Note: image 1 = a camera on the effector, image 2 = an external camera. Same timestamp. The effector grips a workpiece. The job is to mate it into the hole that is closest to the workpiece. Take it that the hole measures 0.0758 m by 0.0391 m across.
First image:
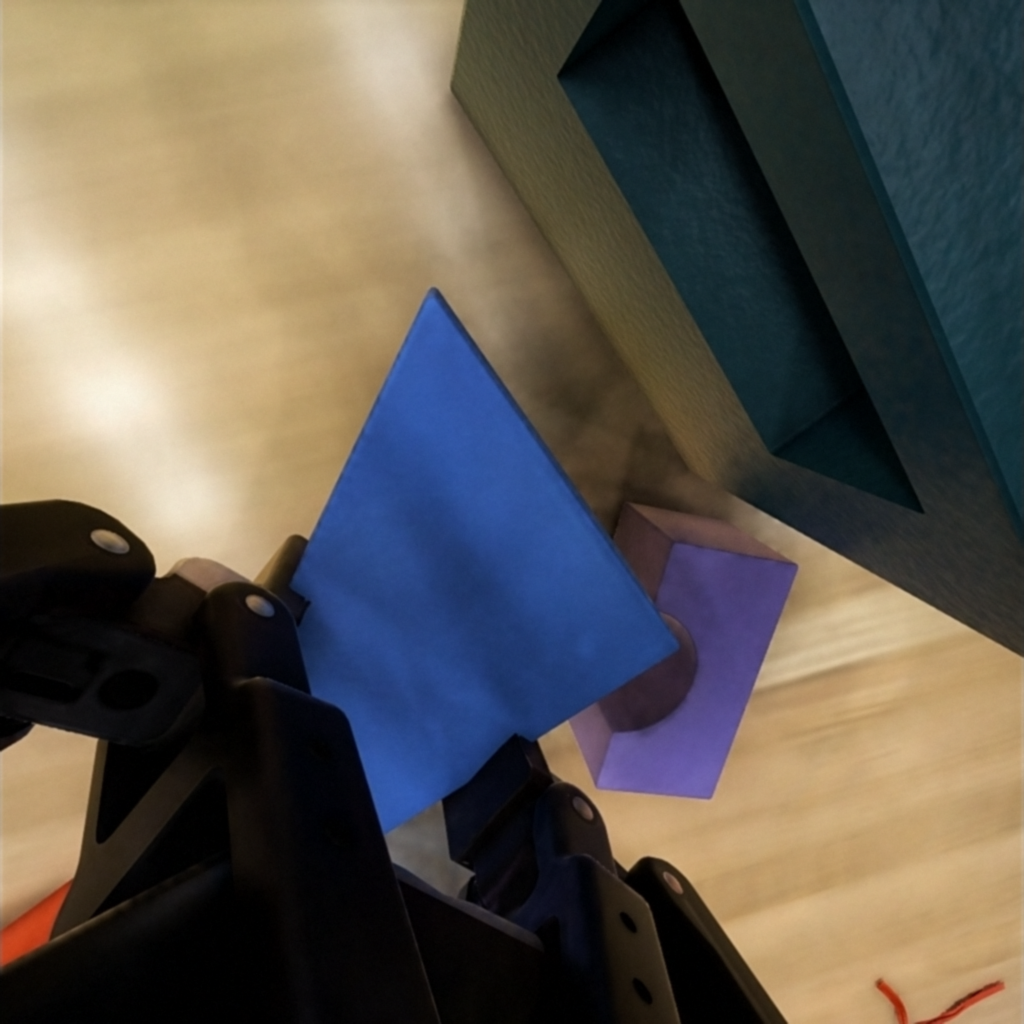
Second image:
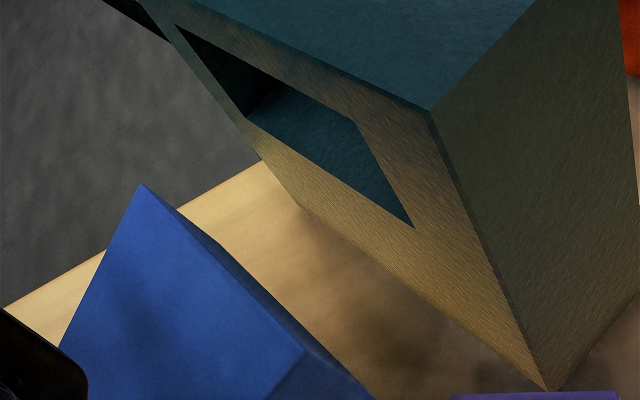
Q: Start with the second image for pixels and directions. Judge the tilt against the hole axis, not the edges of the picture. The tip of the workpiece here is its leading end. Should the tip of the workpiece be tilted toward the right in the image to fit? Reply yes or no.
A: yes
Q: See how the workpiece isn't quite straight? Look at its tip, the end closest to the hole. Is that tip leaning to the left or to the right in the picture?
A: Left
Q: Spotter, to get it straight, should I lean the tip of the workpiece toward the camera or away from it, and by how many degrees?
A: Away from the camera, 4°
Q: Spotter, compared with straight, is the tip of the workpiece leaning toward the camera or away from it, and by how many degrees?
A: Toward the camera, 4°
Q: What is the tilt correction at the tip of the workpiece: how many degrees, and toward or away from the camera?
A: 4° away from the camera
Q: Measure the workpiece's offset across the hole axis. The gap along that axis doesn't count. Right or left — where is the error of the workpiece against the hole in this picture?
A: Right
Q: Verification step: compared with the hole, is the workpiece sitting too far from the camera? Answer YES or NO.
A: YES
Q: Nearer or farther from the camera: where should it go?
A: nearer
